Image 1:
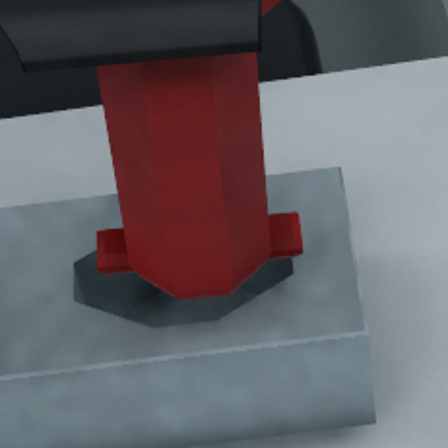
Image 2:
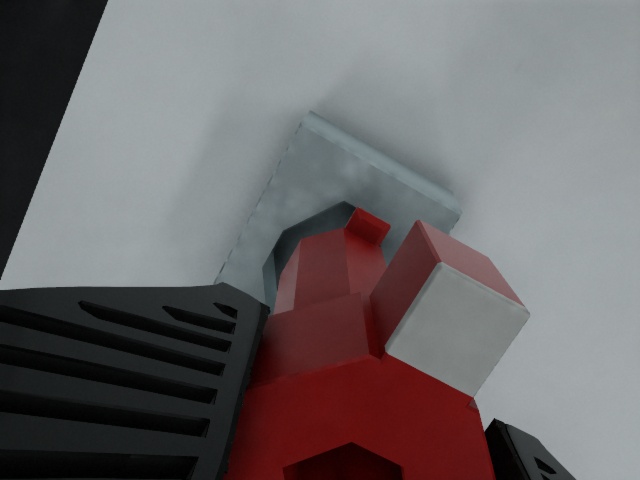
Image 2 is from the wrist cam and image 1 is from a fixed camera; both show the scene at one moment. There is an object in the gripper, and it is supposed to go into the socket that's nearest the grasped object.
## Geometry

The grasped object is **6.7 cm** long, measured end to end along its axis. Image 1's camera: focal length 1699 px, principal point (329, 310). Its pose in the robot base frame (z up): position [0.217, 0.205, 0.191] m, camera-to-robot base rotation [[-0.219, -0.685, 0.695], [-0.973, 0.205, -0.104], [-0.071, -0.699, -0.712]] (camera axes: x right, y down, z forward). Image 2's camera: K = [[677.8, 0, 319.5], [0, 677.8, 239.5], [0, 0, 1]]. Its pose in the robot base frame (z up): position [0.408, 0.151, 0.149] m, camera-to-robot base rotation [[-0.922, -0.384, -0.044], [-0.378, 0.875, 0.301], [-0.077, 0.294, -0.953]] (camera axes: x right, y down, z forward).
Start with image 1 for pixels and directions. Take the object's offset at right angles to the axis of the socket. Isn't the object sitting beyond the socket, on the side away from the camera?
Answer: No

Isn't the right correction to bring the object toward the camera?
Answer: No

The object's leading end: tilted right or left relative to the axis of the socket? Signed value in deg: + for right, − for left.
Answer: -2

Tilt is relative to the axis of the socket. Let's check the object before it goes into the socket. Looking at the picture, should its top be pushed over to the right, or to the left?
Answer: Left

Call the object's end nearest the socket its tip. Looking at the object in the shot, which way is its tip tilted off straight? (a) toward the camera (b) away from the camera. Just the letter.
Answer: b

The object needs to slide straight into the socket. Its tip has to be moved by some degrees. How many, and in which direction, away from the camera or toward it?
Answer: 4 degrees, toward the camera.

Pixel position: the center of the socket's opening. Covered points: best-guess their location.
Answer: (182, 268)

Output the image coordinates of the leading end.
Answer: (200, 252)

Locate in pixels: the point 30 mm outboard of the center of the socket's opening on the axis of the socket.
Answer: (152, 107)

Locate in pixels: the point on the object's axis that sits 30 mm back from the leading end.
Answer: (181, 95)

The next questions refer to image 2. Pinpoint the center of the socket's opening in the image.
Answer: (321, 276)

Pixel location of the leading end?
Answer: (336, 275)

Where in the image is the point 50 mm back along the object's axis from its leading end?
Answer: (343, 410)

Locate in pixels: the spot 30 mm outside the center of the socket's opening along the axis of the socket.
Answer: (308, 340)

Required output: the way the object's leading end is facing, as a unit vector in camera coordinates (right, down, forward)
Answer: [0.00, -0.29, 0.96]

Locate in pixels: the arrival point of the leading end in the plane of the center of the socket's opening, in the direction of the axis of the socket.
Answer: (337, 268)

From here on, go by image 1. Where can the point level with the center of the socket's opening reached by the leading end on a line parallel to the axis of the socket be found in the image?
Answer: (204, 274)
